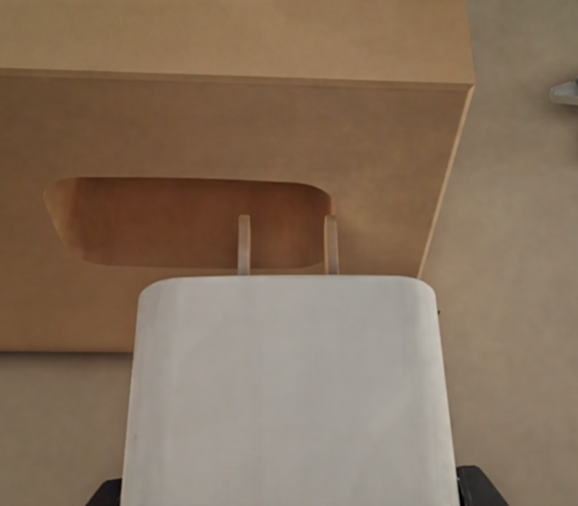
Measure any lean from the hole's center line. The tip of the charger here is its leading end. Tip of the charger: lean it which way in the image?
Right

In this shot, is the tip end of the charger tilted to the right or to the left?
It's tilted to the left.

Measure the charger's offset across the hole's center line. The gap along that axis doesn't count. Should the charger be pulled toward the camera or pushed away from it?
pushed

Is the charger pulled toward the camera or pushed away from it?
pulled

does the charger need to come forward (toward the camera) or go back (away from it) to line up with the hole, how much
back, 5.6 mm

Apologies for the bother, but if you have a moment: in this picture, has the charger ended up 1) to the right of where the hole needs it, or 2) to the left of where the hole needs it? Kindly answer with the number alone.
1

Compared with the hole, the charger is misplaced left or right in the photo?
Right

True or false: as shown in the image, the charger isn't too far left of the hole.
True

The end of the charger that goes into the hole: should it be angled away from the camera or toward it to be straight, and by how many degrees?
Toward the camera, 2°
